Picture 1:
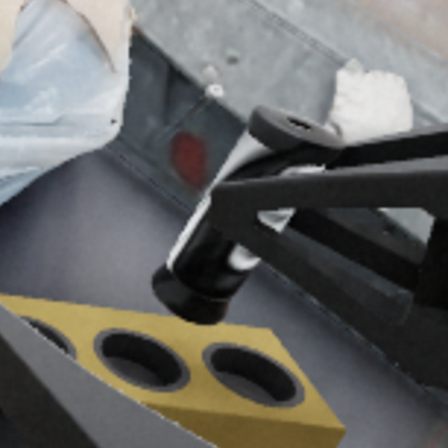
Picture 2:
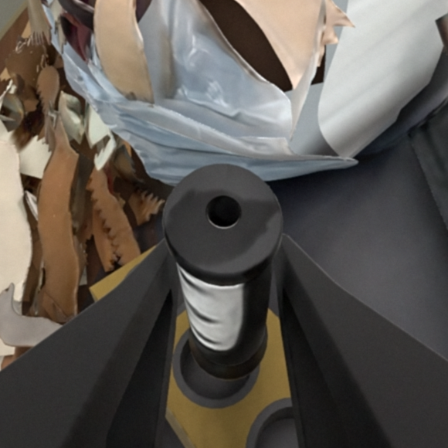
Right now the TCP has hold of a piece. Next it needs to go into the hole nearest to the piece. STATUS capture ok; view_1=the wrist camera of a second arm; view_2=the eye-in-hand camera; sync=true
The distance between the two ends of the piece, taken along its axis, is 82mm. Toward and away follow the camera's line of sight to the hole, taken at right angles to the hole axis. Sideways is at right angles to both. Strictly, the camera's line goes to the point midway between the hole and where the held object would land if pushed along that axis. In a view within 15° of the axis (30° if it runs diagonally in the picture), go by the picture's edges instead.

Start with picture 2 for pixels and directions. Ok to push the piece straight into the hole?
No. Swing the piece's tail end 8.1 degrees away from the viewer, pivoting on its leading end. Move the piece 5.1 mm to the left and 6.3 mm away from the viewer. Then push it straight in.
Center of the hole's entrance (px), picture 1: [140, 358]
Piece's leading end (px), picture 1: [184, 300]
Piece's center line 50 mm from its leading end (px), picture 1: [251, 200]
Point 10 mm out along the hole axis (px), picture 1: [147, 339]
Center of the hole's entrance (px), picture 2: [216, 358]
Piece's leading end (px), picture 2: [228, 337]
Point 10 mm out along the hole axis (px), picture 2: [215, 347]
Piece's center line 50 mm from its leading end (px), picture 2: [226, 278]
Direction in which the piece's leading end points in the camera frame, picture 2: [0.02, 0.67, 0.74]
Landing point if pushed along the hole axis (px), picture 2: [229, 372]
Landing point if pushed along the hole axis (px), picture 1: [159, 360]
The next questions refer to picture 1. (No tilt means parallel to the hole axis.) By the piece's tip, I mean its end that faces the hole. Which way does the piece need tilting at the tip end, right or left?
Right
